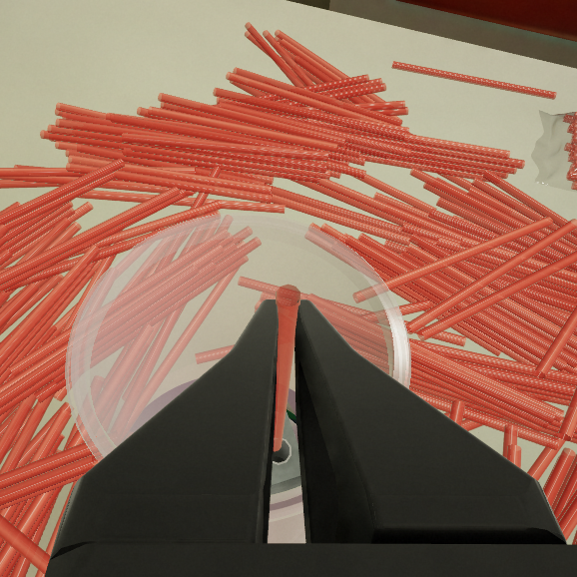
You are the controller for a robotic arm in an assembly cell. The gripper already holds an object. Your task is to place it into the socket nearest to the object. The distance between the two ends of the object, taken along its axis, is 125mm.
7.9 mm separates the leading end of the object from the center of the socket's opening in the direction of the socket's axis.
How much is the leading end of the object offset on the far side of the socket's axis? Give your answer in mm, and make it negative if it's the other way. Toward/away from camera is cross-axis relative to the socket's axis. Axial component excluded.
0
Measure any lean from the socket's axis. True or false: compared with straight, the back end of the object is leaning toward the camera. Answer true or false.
true
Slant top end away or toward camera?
away
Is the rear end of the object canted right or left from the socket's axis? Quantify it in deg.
0°
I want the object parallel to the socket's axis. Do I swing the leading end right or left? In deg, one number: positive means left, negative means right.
0
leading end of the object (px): [274, 444]
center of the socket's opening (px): [278, 450]
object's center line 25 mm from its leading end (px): [276, 426]
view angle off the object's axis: 14°
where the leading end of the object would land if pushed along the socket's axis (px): [274, 451]
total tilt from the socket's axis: 5°
